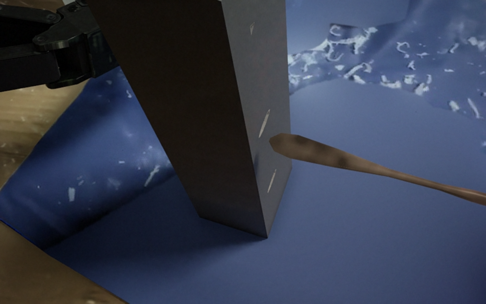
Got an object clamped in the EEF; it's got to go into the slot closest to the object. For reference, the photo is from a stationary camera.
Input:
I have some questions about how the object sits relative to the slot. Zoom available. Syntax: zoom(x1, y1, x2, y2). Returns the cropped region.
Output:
zoom(220, 60, 370, 210)
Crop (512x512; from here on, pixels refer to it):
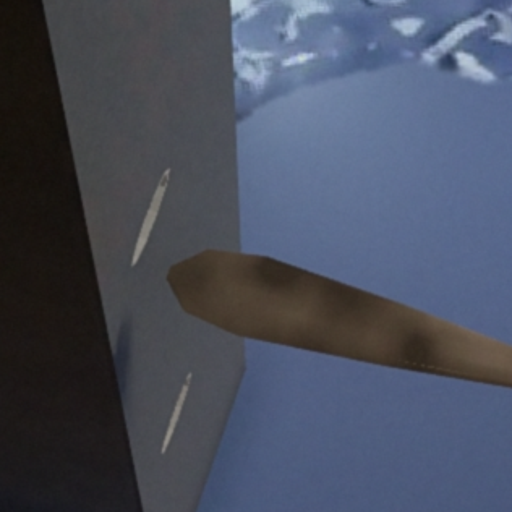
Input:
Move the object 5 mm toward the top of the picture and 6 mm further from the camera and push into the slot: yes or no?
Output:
Yes. It's already straight, so go ahead.
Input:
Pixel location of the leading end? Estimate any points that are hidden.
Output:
(168, 272)
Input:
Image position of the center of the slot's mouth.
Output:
(150, 216)
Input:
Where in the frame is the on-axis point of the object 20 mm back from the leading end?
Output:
(356, 323)
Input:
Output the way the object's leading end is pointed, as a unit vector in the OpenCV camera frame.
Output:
[-0.93, -0.26, 0.25]
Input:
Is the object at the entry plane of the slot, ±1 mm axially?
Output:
no
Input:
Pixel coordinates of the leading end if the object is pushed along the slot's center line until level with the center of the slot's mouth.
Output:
(126, 261)
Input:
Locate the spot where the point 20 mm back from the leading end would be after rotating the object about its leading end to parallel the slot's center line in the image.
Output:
(356, 323)
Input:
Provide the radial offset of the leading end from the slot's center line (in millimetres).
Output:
8
